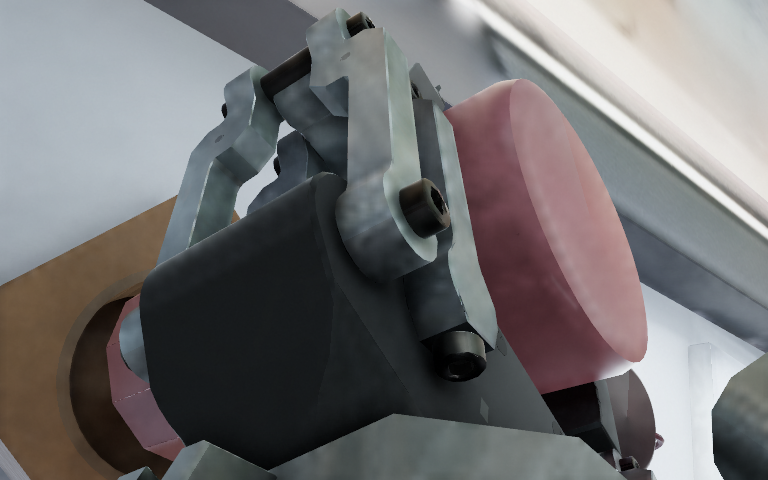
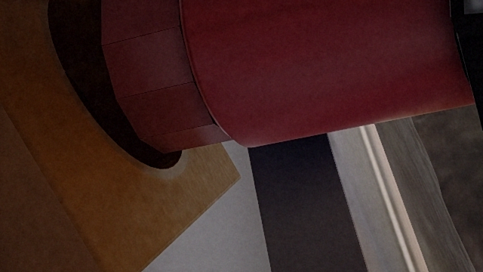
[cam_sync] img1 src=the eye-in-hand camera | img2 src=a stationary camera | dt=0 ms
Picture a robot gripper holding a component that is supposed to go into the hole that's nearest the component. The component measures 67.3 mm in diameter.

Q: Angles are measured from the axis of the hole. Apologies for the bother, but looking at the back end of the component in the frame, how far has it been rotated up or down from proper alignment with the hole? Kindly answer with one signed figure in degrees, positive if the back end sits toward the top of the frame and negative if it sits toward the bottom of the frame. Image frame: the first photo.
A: +3°

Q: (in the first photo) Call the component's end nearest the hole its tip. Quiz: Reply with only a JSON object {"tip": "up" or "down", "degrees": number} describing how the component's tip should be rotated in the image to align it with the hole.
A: {"tip": "up", "degrees": 3}

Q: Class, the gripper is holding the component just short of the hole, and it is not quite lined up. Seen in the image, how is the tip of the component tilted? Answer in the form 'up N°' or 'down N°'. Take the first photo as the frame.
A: down 3°

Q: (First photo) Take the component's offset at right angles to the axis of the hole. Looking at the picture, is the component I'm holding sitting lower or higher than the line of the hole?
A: higher

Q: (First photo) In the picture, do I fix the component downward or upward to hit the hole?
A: Fix it downward in the picture.

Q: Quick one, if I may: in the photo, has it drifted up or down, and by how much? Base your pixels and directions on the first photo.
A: Up, 1.0 mm

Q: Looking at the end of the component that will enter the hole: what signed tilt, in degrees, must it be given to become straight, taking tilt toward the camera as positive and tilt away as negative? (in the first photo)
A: -17°
